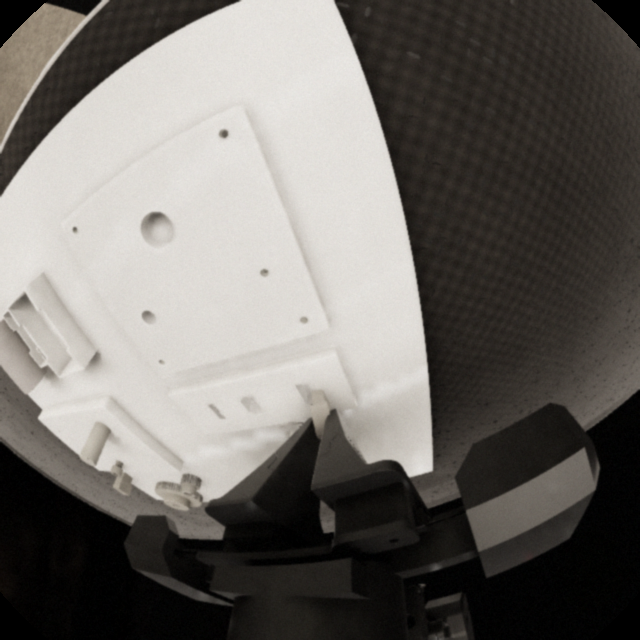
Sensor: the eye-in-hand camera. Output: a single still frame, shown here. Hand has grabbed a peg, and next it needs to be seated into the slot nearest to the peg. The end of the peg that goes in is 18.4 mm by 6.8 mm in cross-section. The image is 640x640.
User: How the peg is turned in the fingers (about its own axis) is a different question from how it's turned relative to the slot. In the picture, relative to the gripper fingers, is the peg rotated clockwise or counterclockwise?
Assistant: It's rotated clockwise.

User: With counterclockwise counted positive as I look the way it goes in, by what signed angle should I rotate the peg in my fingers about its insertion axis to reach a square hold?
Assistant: 12.0°

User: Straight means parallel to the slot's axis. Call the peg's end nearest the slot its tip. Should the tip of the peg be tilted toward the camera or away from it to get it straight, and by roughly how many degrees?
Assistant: Away from the camera, 7.2°

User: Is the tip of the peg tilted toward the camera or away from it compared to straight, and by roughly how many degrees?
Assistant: Toward the camera, 7.2°

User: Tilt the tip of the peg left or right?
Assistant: Right

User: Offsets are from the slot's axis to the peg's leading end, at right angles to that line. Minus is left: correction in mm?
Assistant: -8.4 mm

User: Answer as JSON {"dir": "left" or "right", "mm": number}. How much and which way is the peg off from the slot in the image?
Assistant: {"dir": "right", "mm": 8.4}

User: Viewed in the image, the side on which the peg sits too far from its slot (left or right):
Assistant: Right
